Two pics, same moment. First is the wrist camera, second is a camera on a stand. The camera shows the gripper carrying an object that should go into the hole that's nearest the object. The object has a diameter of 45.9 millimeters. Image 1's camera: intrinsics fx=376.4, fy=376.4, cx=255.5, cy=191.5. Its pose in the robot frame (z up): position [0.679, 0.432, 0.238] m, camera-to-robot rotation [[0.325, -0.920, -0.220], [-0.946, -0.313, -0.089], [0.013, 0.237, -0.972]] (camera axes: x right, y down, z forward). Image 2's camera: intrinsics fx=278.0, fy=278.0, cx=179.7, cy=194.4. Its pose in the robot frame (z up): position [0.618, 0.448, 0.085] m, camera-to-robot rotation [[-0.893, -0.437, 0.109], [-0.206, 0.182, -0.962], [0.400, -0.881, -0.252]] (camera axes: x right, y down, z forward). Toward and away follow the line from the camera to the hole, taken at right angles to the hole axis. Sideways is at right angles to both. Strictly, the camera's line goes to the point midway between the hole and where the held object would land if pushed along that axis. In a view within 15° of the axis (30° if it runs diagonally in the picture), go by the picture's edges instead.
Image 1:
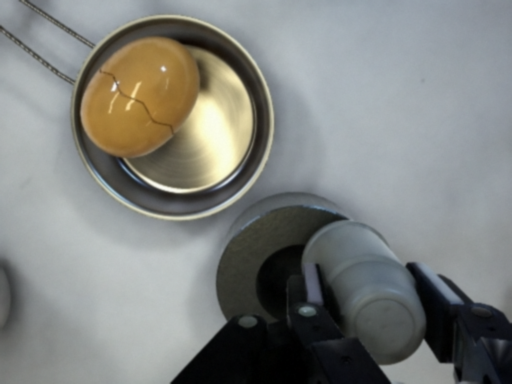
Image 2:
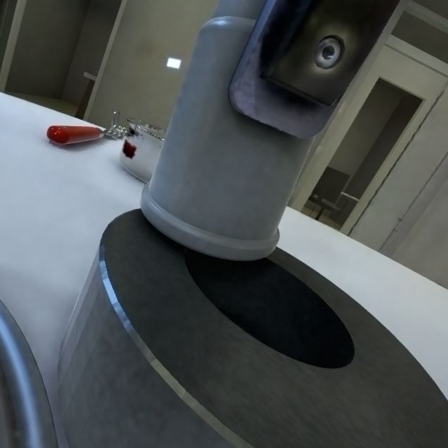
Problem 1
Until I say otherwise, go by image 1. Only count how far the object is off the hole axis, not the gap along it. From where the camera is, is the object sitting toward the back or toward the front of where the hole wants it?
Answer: front
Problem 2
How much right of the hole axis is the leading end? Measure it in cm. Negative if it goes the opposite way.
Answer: +2.72
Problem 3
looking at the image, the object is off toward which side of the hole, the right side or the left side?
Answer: the right side
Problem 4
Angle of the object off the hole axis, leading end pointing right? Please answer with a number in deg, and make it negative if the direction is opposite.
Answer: +1
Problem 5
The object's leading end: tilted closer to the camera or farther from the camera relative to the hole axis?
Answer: Farther
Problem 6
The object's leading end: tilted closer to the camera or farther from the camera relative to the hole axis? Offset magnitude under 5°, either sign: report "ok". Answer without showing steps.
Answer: Farther
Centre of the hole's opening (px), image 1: (299, 285)
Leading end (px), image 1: (346, 263)
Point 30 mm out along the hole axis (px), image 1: (307, 316)
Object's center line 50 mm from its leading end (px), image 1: (368, 301)
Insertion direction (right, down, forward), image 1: [-0.01, -0.24, 0.97]
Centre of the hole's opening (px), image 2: (264, 287)
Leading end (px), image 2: (206, 219)
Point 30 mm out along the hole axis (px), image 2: (323, 188)
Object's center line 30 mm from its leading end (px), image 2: (238, 131)
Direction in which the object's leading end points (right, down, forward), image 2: [-0.28, 0.89, 0.35]
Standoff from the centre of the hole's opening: 0.47 cm
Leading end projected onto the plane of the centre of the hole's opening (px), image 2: (200, 231)
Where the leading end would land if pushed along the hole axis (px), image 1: (343, 259)
